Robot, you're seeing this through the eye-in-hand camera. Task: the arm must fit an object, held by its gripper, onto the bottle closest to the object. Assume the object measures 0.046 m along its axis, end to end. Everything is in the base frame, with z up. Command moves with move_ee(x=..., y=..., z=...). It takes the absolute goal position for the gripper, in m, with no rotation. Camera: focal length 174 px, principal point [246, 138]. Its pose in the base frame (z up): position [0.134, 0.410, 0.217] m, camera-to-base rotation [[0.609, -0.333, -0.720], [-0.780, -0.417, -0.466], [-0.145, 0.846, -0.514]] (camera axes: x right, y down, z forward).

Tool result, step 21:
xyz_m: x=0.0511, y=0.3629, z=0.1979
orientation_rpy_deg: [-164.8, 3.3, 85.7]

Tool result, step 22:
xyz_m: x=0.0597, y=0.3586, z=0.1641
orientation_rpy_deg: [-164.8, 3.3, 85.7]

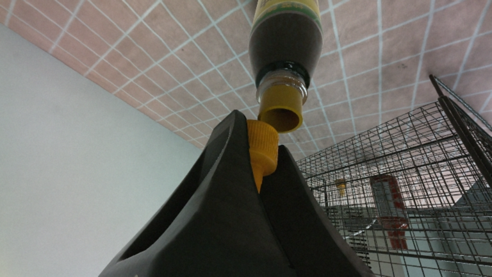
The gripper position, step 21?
x=0.0511, y=0.3629, z=0.1979
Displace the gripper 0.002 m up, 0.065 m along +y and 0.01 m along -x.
move_ee(x=0.0497, y=0.4236, z=0.1661)
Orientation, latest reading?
[-164.8, 3.3, 85.7]
